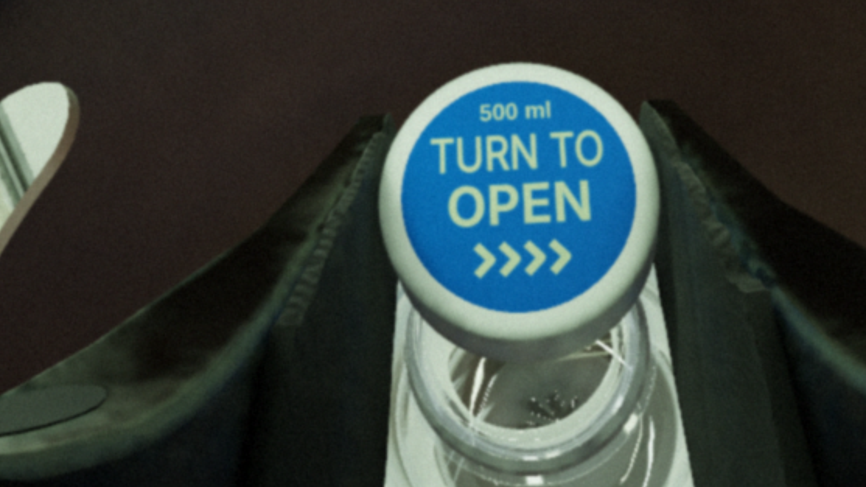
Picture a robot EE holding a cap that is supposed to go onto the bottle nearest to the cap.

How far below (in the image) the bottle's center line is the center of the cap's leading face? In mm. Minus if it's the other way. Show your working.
Lower end at (523, 224), bottle at (520, 327)
Gap along the axis ≈ 1.3 mm
Pushed straight on, it lands at (523, 227)
Its miss has a component of 100.0 px toward the top of the picture
Scale that way ≈ 8.77 px/mm
Offset = 100.0 / 8.77 = 11.4 mm
Answer: -11.4

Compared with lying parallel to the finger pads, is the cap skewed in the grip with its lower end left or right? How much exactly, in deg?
0 deg

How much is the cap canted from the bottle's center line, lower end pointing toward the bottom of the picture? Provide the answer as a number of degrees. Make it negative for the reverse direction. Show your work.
Lower end at (523, 224)
10 mm back along its center line: (520, 203)
If it were straight, that would be at (518, 204)
The difference has a component of 0.8 px toward the top of the picture
At about 9.07 px/mm, that's 0.8 / 9.07 = 0.1 mm
Its tail end leans asin(0.1 / 10) = 1° that way, so its lower end points toward the bottom of the picture
Answer: 1

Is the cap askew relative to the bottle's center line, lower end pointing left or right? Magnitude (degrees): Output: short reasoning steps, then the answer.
Lower end at (523, 224)
10 mm back along its center line: (520, 203)
If it were straight, that would be at (518, 204)
The difference has a component of 1.9 px right
At about 9.15 px/mm, that's 1.9 / 9.15 = 0.2 mm
Its tail end leans asin(0.2 / 10) = 1° that way, so its lower end points left
Answer: left, 1 deg

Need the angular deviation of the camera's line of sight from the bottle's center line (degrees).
9 deg

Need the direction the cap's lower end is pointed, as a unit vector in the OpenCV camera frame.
[0.04, 0.42, 0.91]

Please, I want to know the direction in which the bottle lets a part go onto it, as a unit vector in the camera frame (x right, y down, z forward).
[0.06, 0.41, 0.91]
